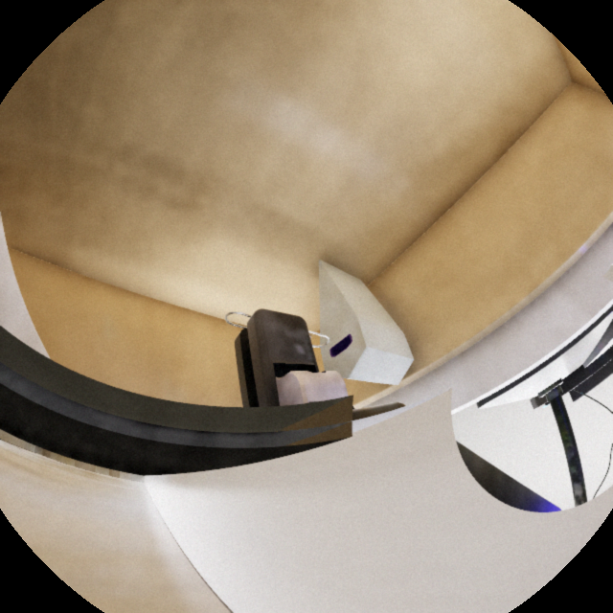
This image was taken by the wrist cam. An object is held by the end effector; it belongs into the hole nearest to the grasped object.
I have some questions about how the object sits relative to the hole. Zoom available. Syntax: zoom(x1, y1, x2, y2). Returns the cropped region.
zoom(290, 290, 390, 390)
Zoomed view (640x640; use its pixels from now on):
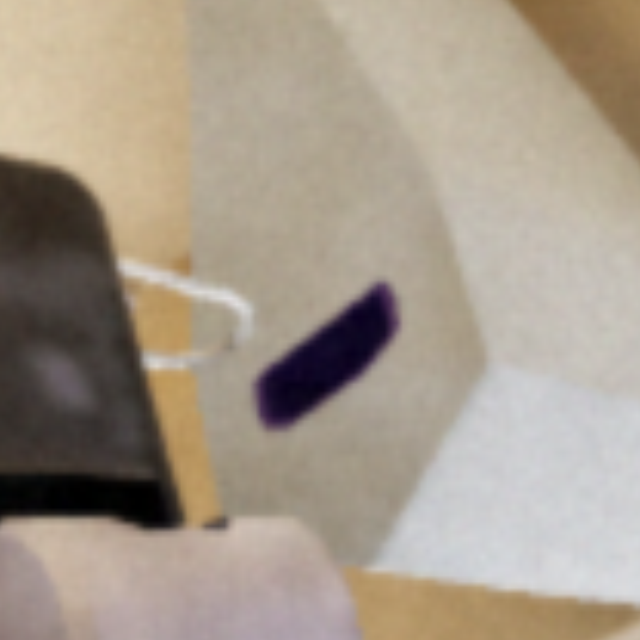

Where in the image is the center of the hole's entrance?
x=325, y=362

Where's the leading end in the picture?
x=240, y=344

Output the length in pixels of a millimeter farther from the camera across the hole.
8.6

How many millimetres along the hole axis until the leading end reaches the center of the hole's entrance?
12 mm

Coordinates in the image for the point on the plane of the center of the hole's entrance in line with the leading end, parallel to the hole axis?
x=362, y=376

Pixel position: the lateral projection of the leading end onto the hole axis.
x=203, y=330

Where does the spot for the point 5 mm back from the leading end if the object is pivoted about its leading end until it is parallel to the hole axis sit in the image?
x=183, y=329

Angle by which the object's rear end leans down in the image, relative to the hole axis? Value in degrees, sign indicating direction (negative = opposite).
-1

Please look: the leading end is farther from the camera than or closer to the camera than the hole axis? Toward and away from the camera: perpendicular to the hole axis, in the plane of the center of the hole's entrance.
closer

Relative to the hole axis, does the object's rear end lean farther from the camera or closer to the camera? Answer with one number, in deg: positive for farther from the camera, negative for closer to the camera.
0
